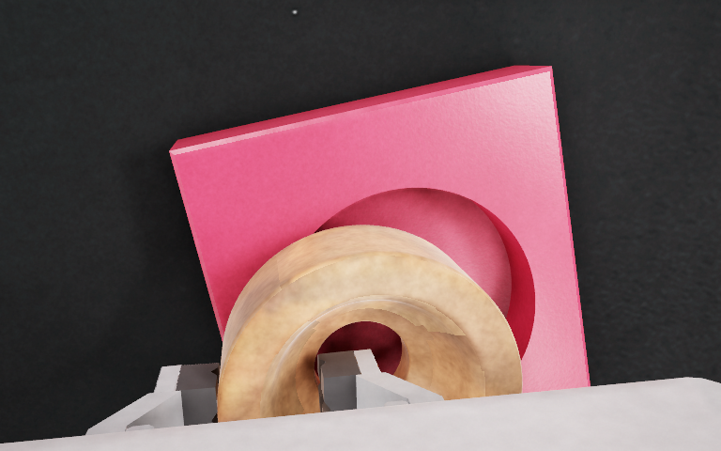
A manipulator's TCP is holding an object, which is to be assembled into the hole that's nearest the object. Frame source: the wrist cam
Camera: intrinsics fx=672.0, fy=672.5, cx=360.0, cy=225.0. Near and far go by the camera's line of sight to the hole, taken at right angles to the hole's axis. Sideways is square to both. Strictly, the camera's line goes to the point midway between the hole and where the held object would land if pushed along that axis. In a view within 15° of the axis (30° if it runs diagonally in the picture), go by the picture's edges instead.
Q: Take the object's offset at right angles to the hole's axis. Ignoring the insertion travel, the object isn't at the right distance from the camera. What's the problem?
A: It's too far from the camera.
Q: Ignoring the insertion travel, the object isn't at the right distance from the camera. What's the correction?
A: Bring it closer to the camera.
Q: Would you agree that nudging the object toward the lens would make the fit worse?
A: No
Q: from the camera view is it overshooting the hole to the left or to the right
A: to the left
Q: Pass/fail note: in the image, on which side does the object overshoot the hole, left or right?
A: Left
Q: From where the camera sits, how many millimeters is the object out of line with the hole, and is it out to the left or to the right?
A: 18 mm, to the left
